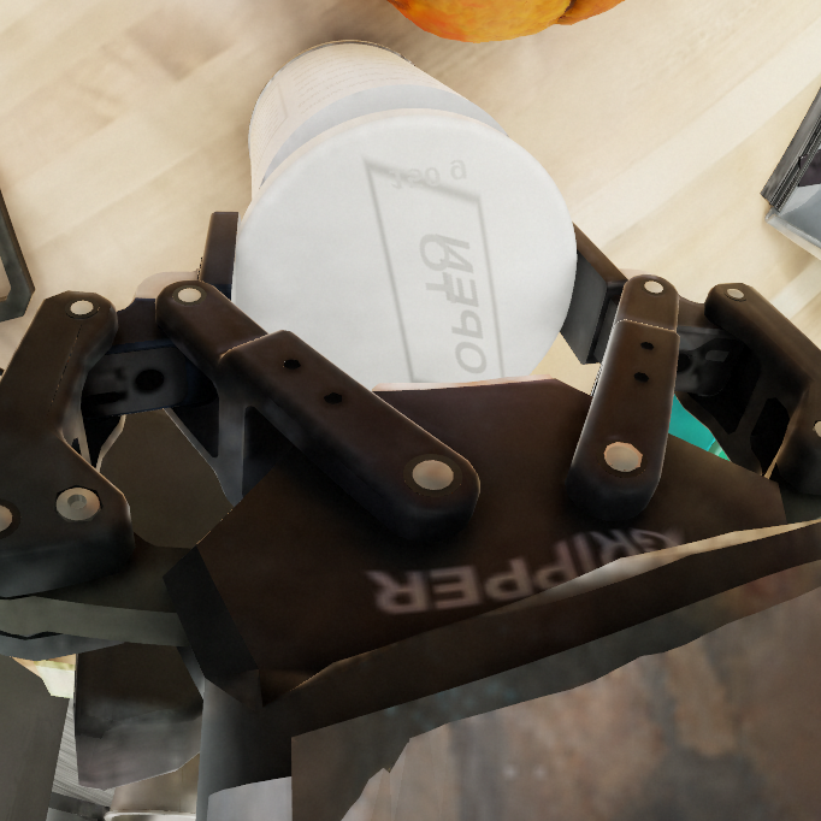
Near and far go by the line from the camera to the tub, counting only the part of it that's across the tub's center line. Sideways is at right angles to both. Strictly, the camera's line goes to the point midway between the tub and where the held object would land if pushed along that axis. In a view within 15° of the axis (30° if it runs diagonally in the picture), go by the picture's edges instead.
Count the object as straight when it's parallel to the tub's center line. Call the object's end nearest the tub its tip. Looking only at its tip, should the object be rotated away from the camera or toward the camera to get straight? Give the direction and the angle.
Toward the camera, 3.4°
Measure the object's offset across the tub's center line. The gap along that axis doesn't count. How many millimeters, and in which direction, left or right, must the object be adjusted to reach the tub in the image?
4.2 mm, right
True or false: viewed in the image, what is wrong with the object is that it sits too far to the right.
False
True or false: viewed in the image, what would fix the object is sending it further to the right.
True
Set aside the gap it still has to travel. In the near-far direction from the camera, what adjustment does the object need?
Move it nearer the camera.
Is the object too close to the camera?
No.
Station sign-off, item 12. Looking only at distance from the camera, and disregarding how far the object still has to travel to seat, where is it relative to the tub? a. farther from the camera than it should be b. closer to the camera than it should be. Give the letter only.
a
